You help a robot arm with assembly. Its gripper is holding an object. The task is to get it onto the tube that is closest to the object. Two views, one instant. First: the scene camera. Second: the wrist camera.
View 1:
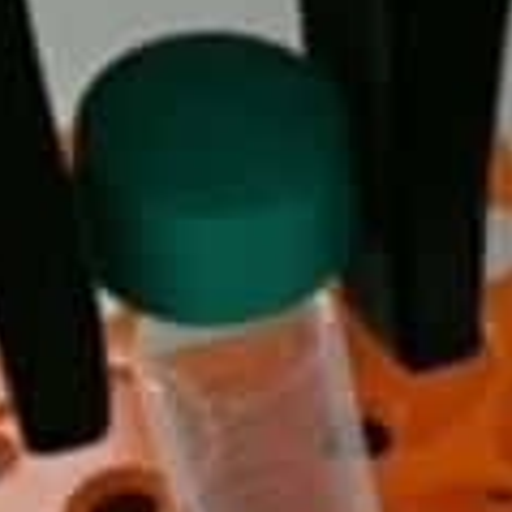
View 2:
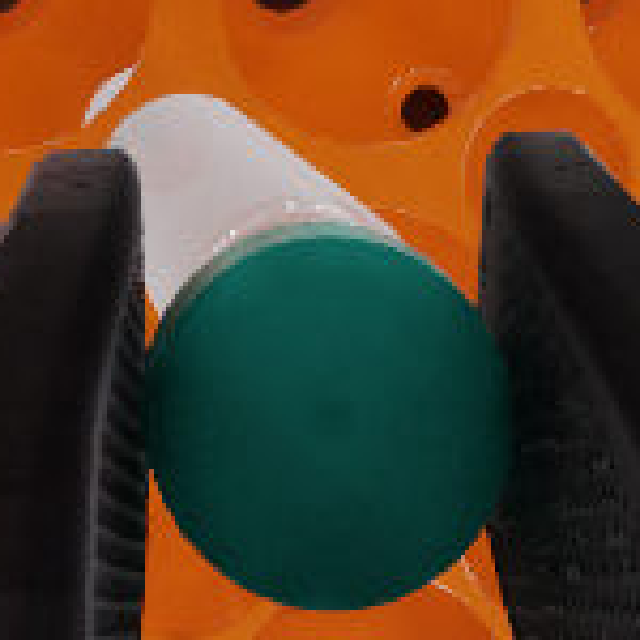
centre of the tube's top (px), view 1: (234, 334)
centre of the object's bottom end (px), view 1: (215, 221)
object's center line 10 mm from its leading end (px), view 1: (212, 131)
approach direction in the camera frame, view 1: [0.07, 0.76, 0.65]
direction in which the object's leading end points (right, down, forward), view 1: [-0.12, 0.66, 0.74]
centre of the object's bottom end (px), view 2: (319, 403)
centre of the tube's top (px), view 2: (304, 322)
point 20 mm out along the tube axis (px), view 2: (373, 410)
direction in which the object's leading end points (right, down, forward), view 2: [0.00, 0.14, 0.99]
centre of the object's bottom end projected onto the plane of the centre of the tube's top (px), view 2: (291, 362)
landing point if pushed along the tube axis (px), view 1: (237, 311)

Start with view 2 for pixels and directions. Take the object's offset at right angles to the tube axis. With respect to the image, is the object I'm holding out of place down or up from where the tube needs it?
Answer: down

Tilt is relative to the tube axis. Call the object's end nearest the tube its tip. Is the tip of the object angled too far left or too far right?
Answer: Too far right

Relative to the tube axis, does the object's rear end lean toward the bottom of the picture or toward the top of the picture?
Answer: up

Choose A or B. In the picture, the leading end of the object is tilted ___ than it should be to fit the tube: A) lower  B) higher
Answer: A
